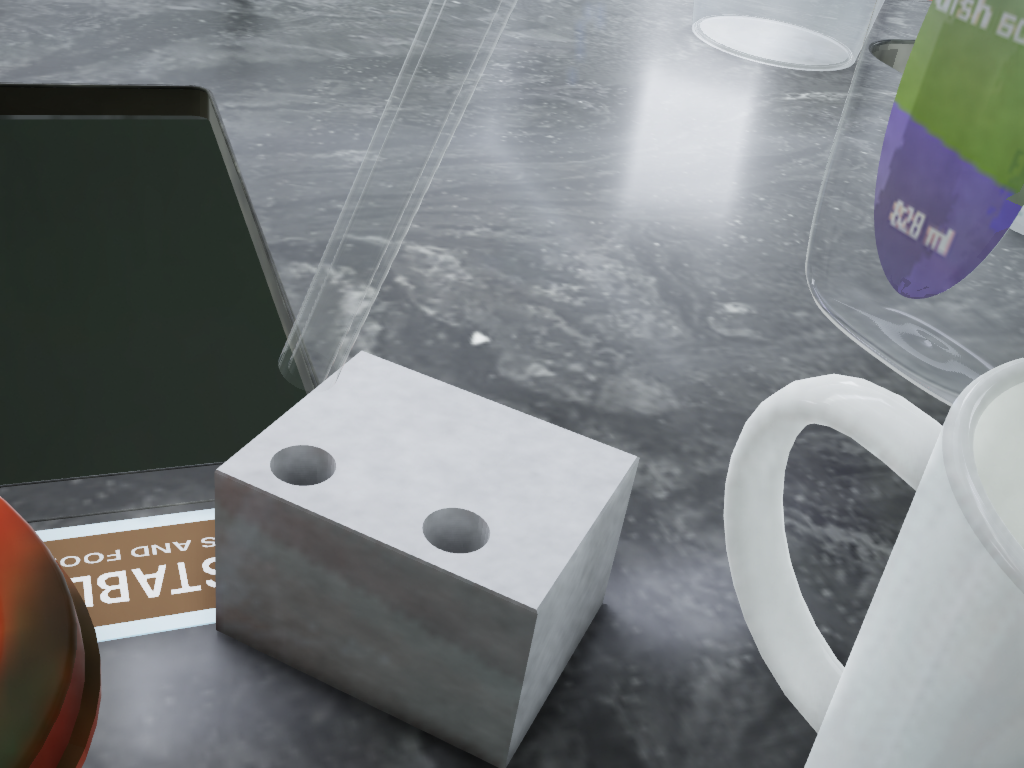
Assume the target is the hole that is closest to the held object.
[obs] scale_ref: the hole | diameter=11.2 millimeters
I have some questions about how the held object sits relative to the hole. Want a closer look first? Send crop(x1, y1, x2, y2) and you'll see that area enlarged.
crop(90, 240, 500, 650)
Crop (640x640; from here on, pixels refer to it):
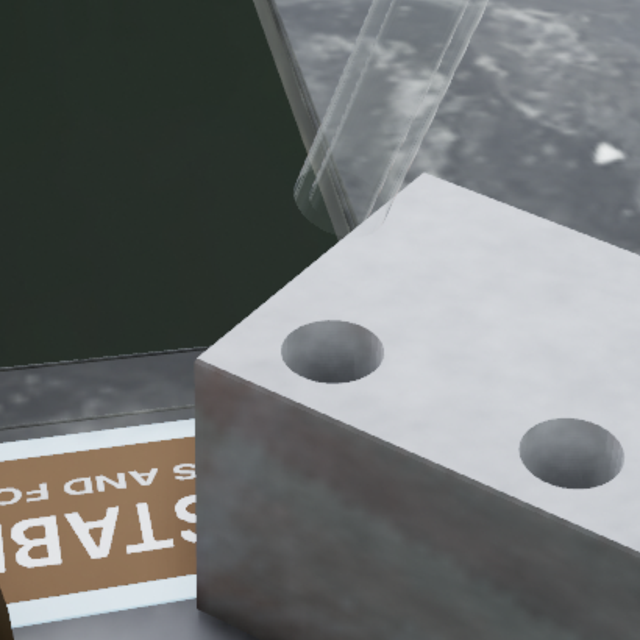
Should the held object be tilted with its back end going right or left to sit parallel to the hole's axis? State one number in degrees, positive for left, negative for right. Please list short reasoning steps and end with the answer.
Lower end at (340, 202)
20 mm back along its center line: (402, 63)
If it were straight, that would be at (347, 32)
The difference has a component of 55.8 px right
At about 10.37 px/mm, that's 55.8 / 10.37 = 5.4 mm
Its back end leans asin(5.4 / 20) = 16° that way, so its lower end points left
=> +16
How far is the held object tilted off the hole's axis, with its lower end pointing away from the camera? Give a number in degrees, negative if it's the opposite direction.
+10
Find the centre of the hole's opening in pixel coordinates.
(332, 351)
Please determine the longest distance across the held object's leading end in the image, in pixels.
96
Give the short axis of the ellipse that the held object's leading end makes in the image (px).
63
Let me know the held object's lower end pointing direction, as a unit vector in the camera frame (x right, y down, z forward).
[-0.42, 0.67, 0.61]
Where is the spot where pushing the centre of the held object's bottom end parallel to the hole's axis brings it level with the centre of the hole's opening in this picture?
(333, 349)
